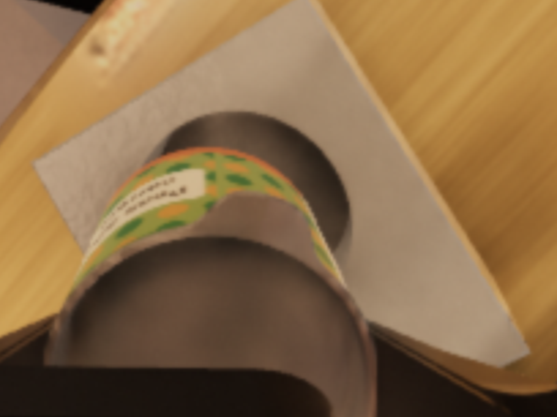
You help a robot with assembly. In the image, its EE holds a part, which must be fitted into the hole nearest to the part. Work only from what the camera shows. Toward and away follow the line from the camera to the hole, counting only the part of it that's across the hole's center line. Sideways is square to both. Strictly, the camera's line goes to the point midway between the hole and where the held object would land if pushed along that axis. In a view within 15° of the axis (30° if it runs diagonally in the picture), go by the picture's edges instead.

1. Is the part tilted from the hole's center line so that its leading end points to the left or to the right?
Left
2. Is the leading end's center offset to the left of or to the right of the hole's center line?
Left
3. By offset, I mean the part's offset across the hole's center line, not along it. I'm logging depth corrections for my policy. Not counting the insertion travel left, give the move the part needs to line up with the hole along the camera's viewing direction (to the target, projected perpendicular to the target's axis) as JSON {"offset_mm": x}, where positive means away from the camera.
{"offset_mm": -6.9}
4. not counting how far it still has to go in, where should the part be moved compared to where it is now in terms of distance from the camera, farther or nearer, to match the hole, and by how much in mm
nearer, 6.9 mm
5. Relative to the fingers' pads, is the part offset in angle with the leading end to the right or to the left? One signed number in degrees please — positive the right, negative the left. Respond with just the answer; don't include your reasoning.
0
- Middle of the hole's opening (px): (238, 222)
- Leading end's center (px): (207, 258)
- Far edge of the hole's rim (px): (194, 319)
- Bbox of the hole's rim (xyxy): [130, 110, 352, 332]
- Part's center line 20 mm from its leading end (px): (208, 296)
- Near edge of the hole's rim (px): (283, 122)
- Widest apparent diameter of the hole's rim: 228 px
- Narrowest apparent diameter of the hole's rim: 214 px
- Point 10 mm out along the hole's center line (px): (233, 234)
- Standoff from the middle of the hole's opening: 15.7 mm
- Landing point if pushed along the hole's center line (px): (217, 237)
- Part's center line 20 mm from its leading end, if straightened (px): (191, 291)
